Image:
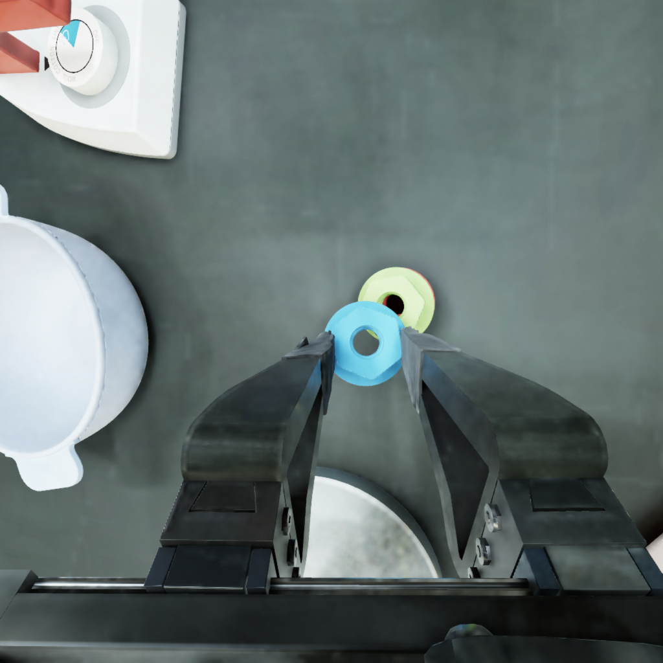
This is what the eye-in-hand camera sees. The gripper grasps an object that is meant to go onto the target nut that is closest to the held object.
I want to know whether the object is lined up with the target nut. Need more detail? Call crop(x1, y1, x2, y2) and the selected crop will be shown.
crop(260, 260, 440, 440)
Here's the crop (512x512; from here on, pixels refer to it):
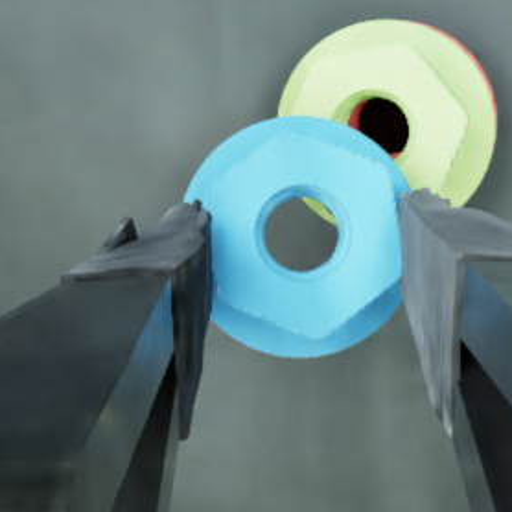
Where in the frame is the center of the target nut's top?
[371, 133]
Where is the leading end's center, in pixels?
[298, 236]
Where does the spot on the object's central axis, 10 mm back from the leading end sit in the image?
[302, 233]
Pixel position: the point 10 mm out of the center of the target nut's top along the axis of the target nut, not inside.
[360, 136]
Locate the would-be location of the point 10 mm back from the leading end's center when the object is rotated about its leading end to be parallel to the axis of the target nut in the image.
[282, 246]
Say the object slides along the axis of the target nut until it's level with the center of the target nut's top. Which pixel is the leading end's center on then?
[311, 228]
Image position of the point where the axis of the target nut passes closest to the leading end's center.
[361, 136]
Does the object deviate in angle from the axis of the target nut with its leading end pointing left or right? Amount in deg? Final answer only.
15 deg left
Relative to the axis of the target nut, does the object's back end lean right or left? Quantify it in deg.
15 deg right
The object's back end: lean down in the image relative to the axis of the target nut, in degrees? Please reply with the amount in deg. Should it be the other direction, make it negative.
-10
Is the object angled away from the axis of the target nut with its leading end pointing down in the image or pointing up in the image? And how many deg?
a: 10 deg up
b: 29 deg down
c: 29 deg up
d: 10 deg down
d
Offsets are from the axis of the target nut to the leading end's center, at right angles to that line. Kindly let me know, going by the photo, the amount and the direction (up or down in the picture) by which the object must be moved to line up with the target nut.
Up, 14.4 mm
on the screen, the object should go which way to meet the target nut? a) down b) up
b
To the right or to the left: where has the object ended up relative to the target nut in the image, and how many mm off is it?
To the left, 8.8 mm
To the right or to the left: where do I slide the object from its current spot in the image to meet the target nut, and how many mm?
To the right, 8.8 mm
